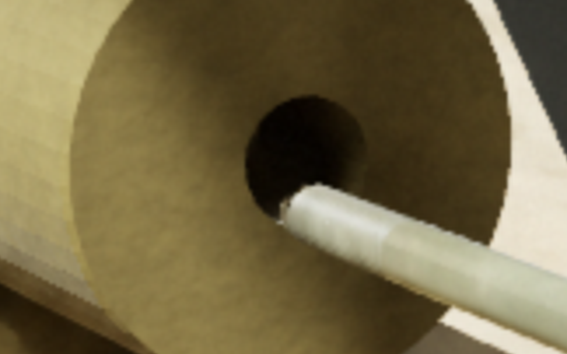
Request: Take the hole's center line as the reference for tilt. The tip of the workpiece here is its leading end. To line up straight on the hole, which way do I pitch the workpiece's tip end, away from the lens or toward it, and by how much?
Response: Toward the lens, 3°
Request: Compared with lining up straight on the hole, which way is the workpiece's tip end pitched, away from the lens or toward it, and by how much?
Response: Away from the lens, 3°
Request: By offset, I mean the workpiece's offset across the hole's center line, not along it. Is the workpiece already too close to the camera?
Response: Yes
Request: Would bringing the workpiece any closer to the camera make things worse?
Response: Yes
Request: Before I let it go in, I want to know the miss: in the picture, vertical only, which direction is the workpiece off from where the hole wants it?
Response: Down
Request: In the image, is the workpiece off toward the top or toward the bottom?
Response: Bottom
